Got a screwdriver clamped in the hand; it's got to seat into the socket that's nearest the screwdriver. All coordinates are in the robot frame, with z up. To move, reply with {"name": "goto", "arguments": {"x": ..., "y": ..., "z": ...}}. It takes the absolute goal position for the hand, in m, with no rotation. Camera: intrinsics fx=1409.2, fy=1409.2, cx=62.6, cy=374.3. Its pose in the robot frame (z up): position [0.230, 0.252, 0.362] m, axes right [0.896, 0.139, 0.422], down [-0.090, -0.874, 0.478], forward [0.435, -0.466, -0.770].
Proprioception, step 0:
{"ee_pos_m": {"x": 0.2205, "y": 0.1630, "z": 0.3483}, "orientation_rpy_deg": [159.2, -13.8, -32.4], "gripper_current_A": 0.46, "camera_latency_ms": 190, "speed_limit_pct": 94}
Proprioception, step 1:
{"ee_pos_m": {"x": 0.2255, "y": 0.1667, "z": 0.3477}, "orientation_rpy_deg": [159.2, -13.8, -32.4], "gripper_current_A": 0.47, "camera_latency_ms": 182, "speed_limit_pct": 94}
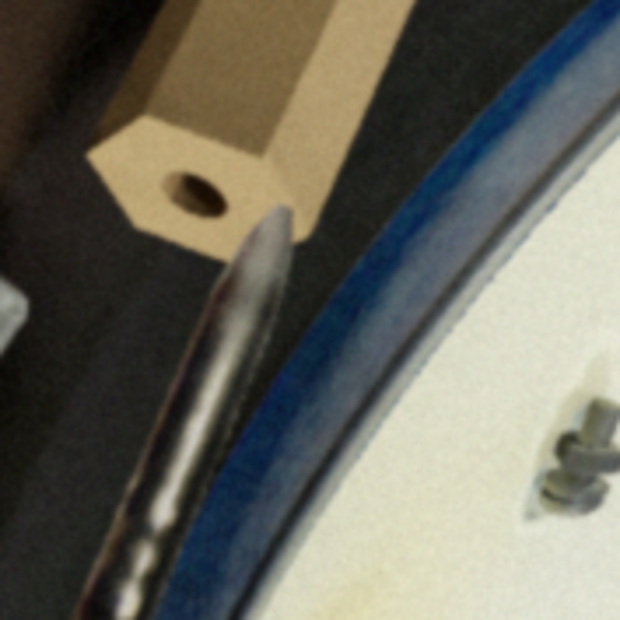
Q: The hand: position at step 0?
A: {"x": 0.2205, "y": 0.1630, "z": 0.3483}
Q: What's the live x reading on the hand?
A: 0.2255 m
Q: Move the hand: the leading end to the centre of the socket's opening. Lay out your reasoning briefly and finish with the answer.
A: Now at {"x": 0.2255, "y": 0.1667, "z": 0.3477}
Move by {"x": 0.0007, "y": -0.0036, "z": -0.0111}
x: 0.2255 + 0.0007 = 0.2262
y: 0.1667 - 0.0036 = 0.1631
z: 0.3477 - 0.0111 = 0.3366
Answer: {"name": "goto", "arguments": {"x": 0.2262, "y": 0.1631, "z": 0.3366}}
